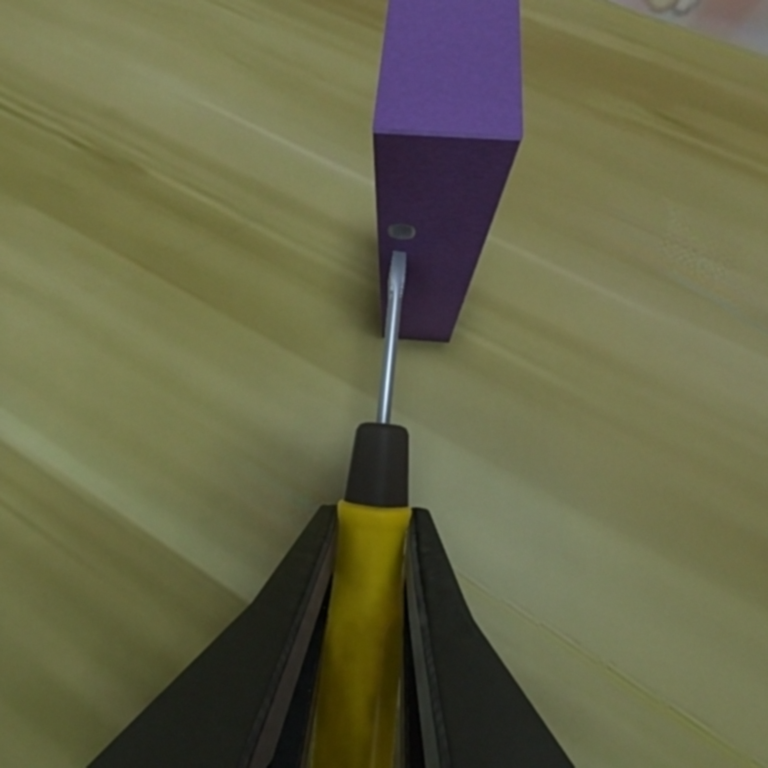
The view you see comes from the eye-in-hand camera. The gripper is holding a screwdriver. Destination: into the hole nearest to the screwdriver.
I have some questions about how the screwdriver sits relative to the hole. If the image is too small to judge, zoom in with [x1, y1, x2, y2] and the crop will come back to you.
[310, 170, 500, 360]
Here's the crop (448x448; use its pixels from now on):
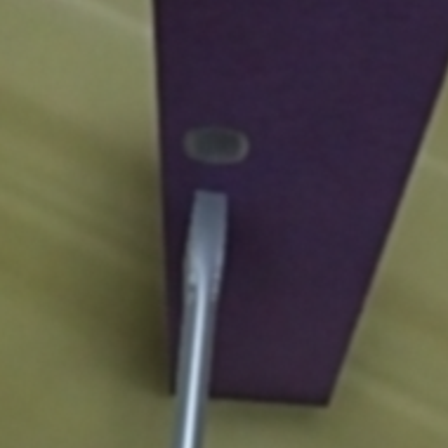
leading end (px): (211, 193)
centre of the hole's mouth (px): (215, 145)
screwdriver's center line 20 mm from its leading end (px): (194, 364)
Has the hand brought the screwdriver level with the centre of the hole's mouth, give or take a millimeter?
yes
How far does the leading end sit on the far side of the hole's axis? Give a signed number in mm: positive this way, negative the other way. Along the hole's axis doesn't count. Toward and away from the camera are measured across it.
7.2
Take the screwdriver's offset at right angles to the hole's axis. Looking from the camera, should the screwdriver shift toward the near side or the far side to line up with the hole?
Near side
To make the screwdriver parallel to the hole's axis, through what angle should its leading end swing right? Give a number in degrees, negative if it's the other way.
0
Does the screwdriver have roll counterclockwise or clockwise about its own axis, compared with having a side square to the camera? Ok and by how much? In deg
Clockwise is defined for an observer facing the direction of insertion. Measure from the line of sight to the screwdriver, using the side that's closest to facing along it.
clockwise, 7°
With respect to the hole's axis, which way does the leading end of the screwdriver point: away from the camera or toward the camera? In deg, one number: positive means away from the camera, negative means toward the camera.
-8
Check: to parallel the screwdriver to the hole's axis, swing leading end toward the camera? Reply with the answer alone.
no
